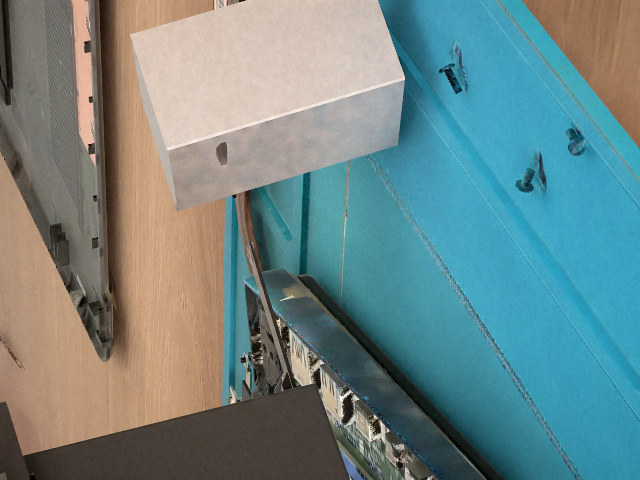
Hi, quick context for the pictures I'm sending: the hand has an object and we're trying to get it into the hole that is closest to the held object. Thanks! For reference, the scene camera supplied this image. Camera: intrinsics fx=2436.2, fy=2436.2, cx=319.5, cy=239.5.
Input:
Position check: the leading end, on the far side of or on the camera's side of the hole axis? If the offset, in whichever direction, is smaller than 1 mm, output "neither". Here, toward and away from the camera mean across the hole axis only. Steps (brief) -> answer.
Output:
Leading end at (250, 250), hole at (221, 154)
Gap along the axis ≈ 25.1 mm
Pushed straight in, it lands at (218, 153)
Its miss has a component of 2.5 px towards the camera
Scale that way ≈ 1.38 px/mm
Offset = 2.5 / 1.38 = 1.8 mm
Answer: Camera's side

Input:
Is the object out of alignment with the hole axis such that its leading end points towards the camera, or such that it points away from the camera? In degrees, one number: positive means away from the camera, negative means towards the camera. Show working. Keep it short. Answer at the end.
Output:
If it were straight, the object would be seen about 74° from end-on
It's seen about 69° from end-on
Its tail end leans 74 - 69 = 5° towards the camera, so its leading end points away from the camera
Answer: +5

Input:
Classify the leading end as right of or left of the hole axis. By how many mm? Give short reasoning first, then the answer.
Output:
Leading end at (250, 250), hole at (221, 154)
Gap along the axis ≈ 25.1 mm
Pushed straight in, it lands at (218, 153)
Its miss has a component of 3.2 px left
Scale that way ≈ 4.27 px/mm
Offset = 3.2 / 4.27 = 0.7 mm
Answer: Left, 0.7 mm

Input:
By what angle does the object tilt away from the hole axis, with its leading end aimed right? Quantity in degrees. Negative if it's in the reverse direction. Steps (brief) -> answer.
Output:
Leading end at (250, 250)
30 mm back along its center line: (285, 369)
If it were straight, that would be at (289, 371)
The difference has a component of 3.3 px left
At about 4.4 px/mm, that's 3.3 / 4.4 = 0.7 mm
Its tail end leans asin(0.7 / 30) = 1° that way, so its leading end points right
Answer: +1
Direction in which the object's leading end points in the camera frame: [-0.27, -0.89, 0.36]
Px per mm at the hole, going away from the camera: 1.4
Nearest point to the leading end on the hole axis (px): (253, 251)
